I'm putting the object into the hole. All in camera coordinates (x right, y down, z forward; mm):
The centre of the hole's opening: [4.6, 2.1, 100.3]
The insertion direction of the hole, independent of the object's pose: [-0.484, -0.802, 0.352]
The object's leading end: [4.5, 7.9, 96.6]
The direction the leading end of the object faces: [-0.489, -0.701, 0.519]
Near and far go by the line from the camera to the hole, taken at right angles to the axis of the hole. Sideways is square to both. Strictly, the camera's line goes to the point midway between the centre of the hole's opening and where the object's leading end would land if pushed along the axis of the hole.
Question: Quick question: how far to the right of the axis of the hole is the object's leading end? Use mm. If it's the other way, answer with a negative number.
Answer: -3.1

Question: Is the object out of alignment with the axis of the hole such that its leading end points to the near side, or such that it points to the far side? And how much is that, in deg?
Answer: far side, 10.7°

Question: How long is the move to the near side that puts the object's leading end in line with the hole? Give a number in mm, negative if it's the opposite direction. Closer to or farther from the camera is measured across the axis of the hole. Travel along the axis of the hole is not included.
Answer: -1.8

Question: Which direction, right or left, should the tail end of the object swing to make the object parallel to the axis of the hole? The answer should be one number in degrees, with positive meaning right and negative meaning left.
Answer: -3.4
